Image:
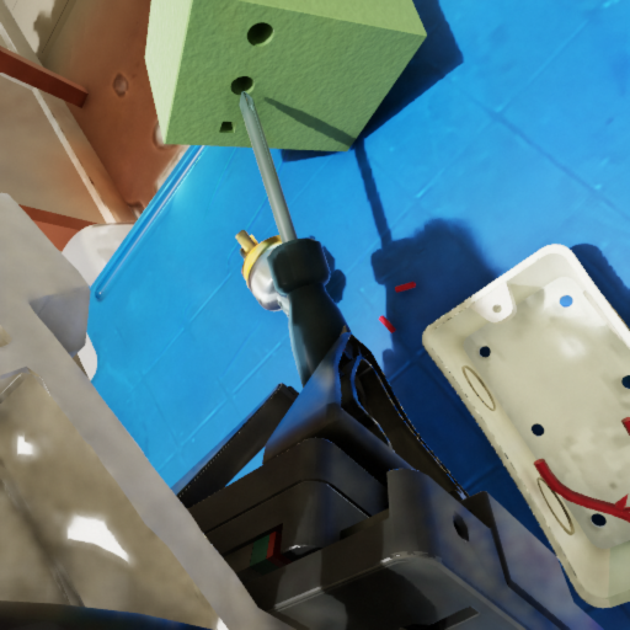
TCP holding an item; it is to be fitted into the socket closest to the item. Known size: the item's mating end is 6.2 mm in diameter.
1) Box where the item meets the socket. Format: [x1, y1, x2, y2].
[170, 50, 300, 180]
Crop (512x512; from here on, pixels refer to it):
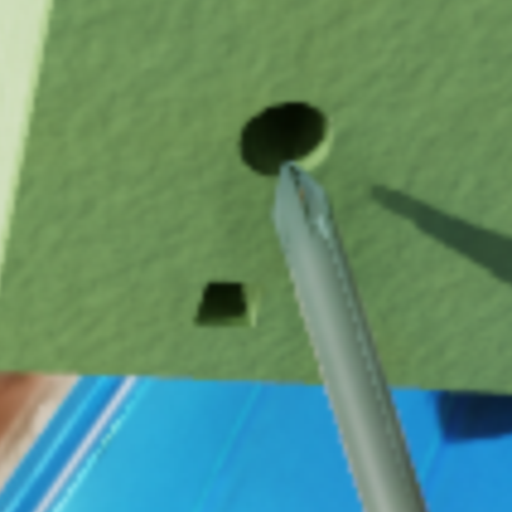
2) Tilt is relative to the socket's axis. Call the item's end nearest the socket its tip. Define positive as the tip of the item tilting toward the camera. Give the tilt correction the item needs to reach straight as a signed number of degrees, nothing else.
-5.7
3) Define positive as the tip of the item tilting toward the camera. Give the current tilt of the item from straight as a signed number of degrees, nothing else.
5.7
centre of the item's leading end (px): [288, 164]
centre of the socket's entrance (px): [286, 140]
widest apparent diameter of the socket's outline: 97 px
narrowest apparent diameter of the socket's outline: 73 px
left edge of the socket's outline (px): [239, 153]
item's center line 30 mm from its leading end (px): [369, 424]
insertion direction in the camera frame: [-0.27, -0.92, 0.27]
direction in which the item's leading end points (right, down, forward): [-0.30, -0.94, 0.18]
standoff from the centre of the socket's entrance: 0.003 m
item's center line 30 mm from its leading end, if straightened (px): [357, 410]
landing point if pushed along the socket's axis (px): [282, 143]
